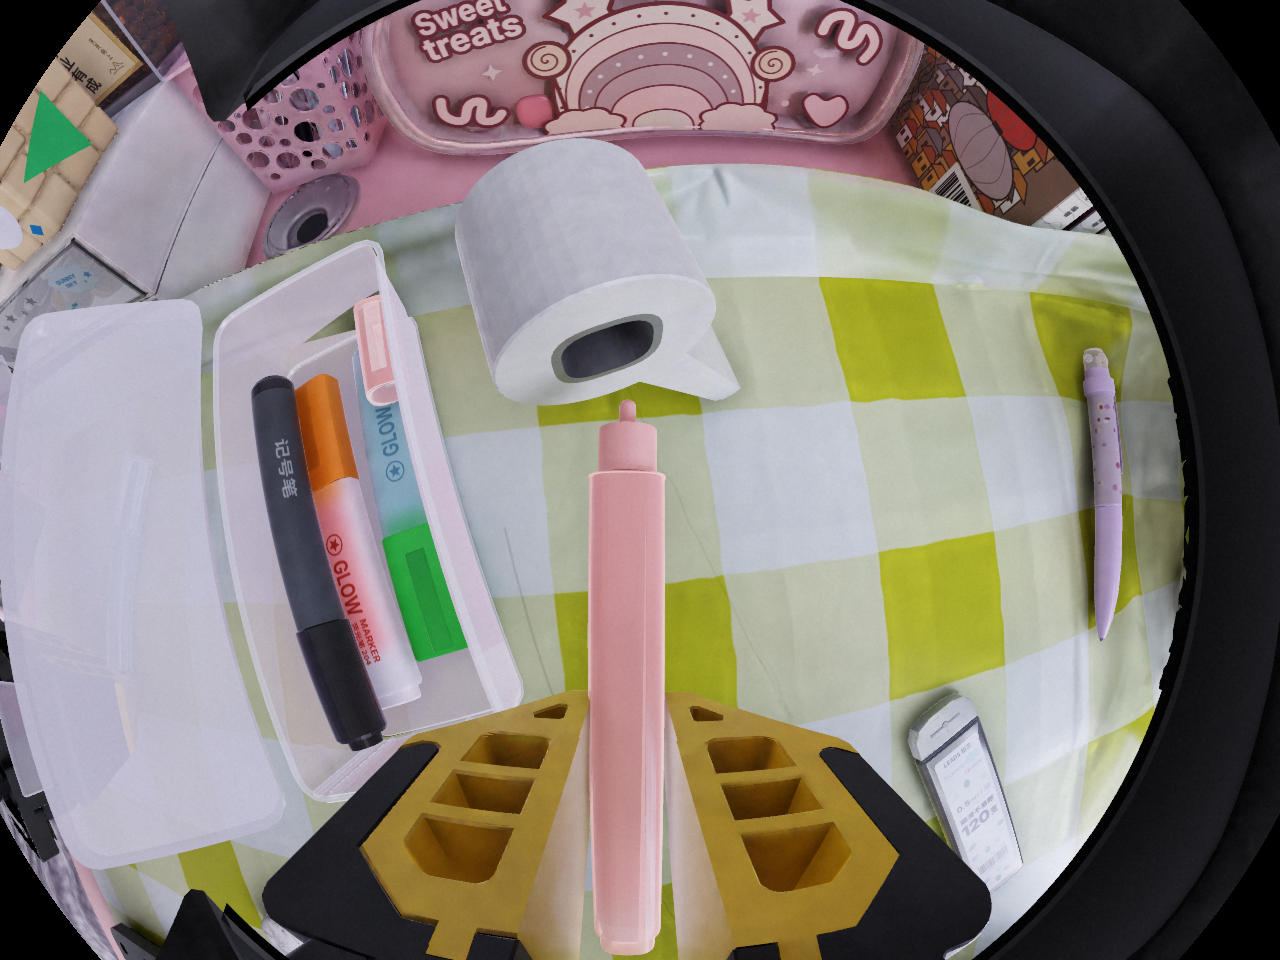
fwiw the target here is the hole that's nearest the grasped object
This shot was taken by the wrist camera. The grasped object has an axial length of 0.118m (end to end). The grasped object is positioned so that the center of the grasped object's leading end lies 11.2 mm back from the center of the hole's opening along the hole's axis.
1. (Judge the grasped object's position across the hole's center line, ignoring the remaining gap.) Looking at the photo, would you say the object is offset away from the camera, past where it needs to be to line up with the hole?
Yes
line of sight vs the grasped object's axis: 69 deg
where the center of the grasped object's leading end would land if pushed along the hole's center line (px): [609, 352]
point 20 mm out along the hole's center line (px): [642, 438]
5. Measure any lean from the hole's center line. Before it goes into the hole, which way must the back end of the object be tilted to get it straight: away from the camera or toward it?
The back end must be tilted 3° away from the camera.
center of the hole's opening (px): [608, 350]
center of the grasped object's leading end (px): [627, 399]
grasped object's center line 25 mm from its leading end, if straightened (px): [673, 517]
